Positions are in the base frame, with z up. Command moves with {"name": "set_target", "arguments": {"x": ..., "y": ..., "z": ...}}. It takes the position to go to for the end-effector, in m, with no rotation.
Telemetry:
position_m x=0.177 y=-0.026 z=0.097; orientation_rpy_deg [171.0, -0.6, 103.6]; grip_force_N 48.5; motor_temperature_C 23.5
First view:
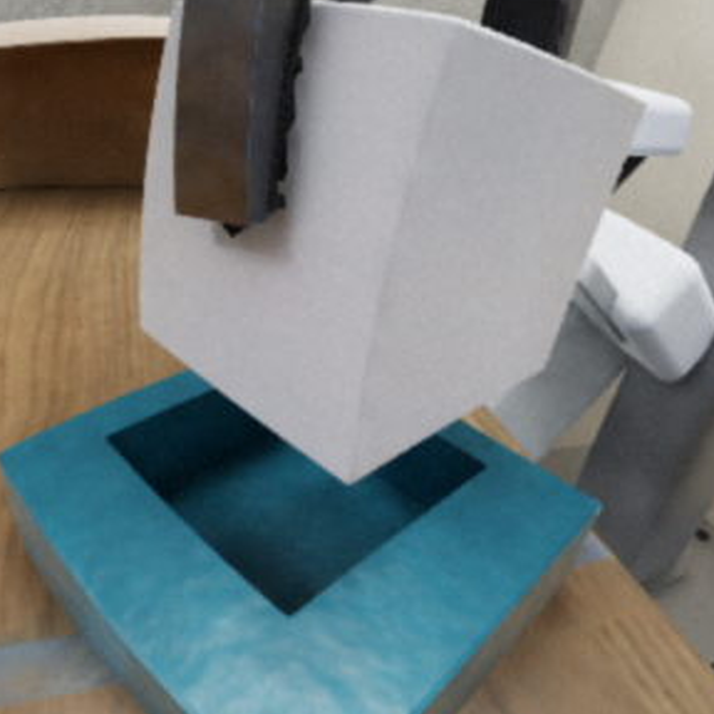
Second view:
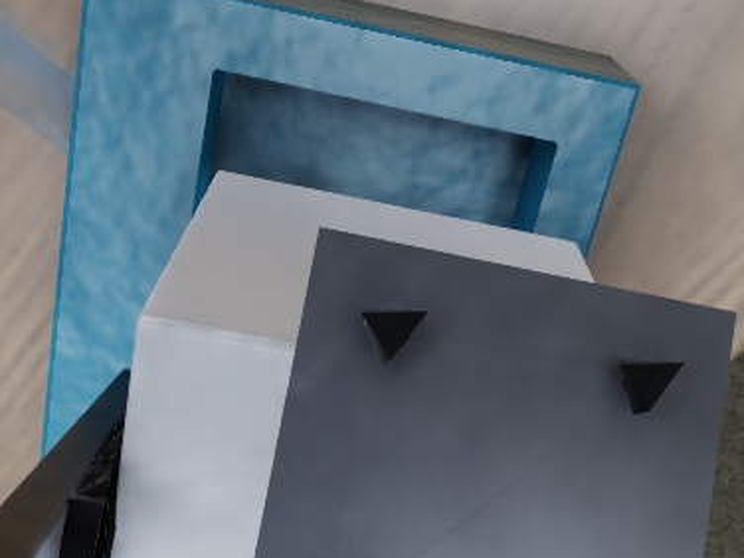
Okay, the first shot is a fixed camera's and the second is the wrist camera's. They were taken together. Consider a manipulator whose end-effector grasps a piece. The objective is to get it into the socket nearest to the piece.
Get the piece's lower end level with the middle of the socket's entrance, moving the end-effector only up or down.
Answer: {"name": "set_target", "arguments": {"x": 0.177, "y": -0.026, "z": 0.066}}
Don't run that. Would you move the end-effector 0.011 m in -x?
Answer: {"name": "set_target", "arguments": {"x": 0.166, "y": -0.026, "z": 0.097}}
